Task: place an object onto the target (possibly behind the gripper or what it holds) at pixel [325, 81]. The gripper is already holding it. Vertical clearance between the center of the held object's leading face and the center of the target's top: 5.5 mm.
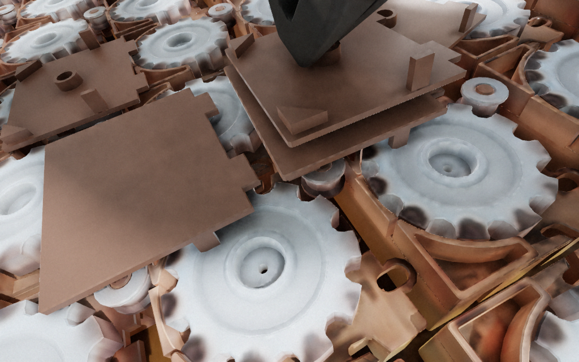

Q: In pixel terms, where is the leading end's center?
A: (332, 62)
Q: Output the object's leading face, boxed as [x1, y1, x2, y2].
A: [225, 9, 479, 149]
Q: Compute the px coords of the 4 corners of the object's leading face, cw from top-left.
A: (225, 54), (357, 9), (479, 72), (290, 149)
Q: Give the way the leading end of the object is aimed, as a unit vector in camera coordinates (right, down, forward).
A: [0.15, 0.66, 0.74]
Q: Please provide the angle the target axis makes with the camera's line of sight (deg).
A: 55
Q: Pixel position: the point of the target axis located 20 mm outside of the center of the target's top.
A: (322, 15)
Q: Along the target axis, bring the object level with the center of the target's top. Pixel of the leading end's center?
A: (332, 78)
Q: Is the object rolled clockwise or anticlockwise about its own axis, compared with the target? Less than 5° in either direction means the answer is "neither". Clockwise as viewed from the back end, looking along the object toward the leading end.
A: neither
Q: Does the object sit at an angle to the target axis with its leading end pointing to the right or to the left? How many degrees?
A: 1° right
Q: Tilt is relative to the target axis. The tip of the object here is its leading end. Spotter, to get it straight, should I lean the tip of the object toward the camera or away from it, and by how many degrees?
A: Away from the camera, 4°
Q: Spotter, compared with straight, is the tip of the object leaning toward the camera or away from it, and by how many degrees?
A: Toward the camera, 4°
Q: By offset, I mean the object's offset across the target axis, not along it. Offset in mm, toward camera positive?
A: -2 mm
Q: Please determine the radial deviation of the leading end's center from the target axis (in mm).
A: 3
